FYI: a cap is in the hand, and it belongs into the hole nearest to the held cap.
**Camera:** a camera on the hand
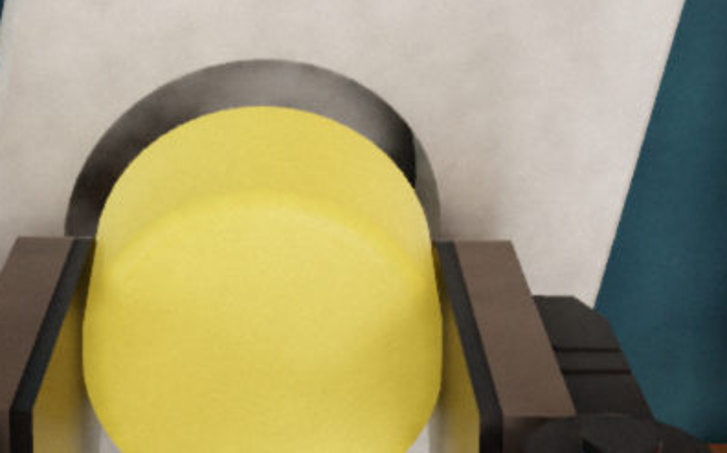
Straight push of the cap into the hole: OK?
Not yet. Tilt the cap's rear end 8° to the right, pivoting on its leading end. Then push it straight in.
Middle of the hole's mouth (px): x=254, y=235
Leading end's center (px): x=262, y=259
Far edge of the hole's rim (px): x=297, y=392
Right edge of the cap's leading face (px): x=427, y=224
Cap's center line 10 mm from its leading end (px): x=262, y=317
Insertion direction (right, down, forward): [-0.12, -0.28, 0.95]
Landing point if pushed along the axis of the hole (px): x=257, y=241
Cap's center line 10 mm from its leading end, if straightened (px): x=278, y=316
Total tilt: 8°
